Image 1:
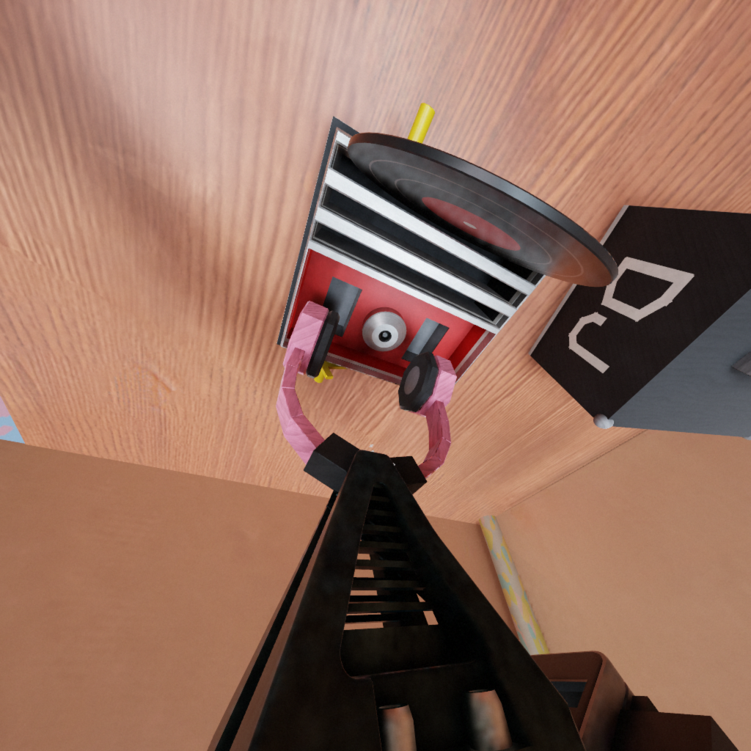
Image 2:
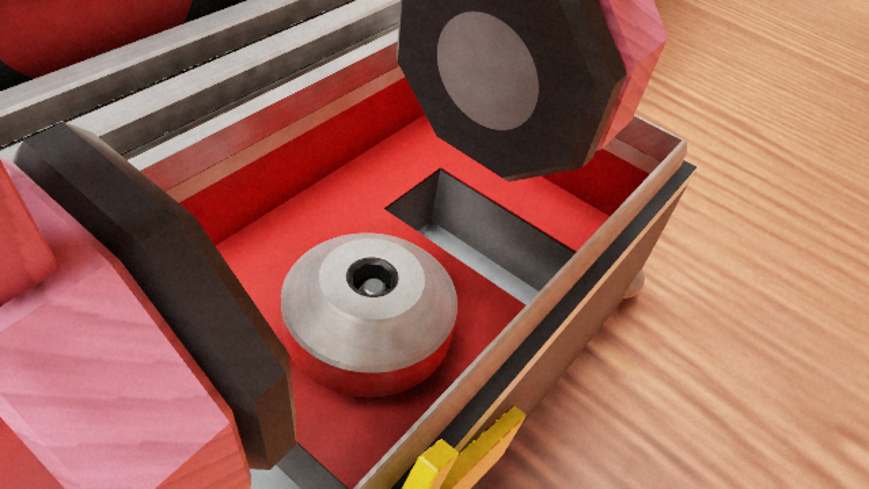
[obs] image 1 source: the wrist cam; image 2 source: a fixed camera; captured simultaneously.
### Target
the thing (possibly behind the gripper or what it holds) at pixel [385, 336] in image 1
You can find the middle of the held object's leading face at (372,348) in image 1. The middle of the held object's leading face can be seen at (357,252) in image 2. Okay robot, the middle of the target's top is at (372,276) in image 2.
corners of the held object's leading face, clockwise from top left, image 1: (308,307), (439,362), (425,381), (300,332)
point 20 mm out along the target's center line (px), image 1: (387,348)
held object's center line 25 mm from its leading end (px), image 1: (371,367)
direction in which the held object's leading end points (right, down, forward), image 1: [0.02, -0.61, 0.79]
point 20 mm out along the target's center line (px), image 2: (378,207)
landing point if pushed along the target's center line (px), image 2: (353,317)
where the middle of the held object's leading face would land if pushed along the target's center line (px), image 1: (371,336)
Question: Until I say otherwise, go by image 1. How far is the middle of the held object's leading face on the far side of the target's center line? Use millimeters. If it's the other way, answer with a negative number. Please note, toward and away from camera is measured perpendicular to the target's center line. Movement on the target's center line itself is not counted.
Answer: -1.8
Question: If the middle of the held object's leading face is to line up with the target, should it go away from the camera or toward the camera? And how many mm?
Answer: 1.8 mm away
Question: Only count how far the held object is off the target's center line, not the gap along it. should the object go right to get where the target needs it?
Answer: yes
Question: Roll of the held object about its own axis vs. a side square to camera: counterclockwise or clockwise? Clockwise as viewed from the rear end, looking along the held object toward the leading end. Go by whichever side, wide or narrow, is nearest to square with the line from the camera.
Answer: clockwise
